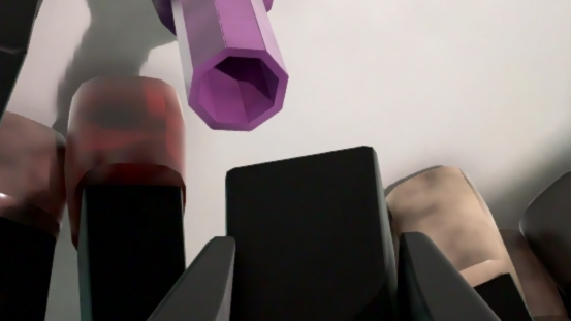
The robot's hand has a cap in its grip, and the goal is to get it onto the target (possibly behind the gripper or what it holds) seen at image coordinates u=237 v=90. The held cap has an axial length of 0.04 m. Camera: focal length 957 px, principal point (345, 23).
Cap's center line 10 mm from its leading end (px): (315, 269)
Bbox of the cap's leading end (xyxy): [222, 143, 395, 285]
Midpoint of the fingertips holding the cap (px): (318, 274)
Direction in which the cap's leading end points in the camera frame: [-0.07, -0.46, 0.89]
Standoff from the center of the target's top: 22.3 mm
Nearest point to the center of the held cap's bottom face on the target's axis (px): (261, 183)
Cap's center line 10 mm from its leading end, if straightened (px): (328, 269)
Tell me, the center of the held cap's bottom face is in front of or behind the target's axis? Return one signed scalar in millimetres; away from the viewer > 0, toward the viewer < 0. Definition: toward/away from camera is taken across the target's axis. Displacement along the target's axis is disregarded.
7.7
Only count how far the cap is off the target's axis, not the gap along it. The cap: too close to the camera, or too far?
Too far
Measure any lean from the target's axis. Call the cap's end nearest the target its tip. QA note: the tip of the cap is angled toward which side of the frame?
Right
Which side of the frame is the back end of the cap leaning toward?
Left
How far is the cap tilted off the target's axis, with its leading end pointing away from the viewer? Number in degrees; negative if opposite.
2.9
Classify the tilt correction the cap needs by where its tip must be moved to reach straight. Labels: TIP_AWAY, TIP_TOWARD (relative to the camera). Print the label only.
TIP_TOWARD
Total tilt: 9.2°
